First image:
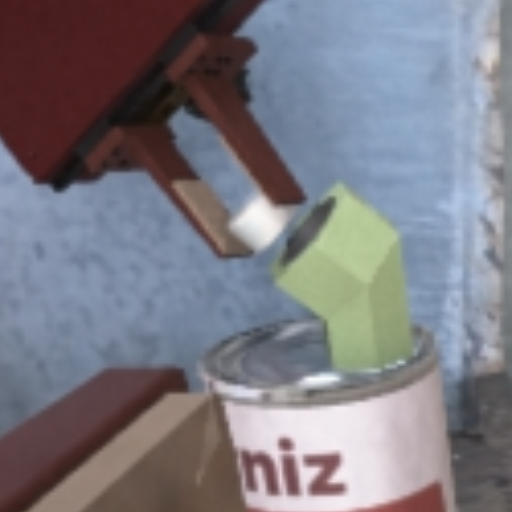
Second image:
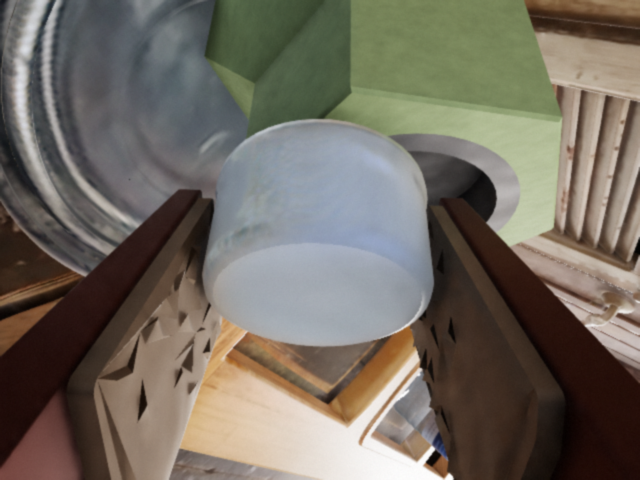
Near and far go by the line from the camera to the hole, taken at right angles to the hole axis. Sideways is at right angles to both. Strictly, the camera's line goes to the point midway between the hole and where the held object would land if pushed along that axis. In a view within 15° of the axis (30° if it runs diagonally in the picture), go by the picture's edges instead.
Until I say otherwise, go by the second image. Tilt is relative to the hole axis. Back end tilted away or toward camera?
toward
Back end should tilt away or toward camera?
away
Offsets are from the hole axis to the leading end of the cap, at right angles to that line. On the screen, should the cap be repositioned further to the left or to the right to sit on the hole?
It should be repositioned further to the right.
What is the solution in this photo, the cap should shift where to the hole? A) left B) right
B
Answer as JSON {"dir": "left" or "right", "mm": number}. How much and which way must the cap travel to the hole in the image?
{"dir": "right", "mm": 13.3}
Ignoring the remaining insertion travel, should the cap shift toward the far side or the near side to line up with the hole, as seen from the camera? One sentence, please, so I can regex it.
It should shift toward the far side.
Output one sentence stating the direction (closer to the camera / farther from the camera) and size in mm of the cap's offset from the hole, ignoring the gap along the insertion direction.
The cap is 13.7 mm closer to the camera.
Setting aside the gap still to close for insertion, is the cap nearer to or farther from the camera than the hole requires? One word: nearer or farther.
nearer
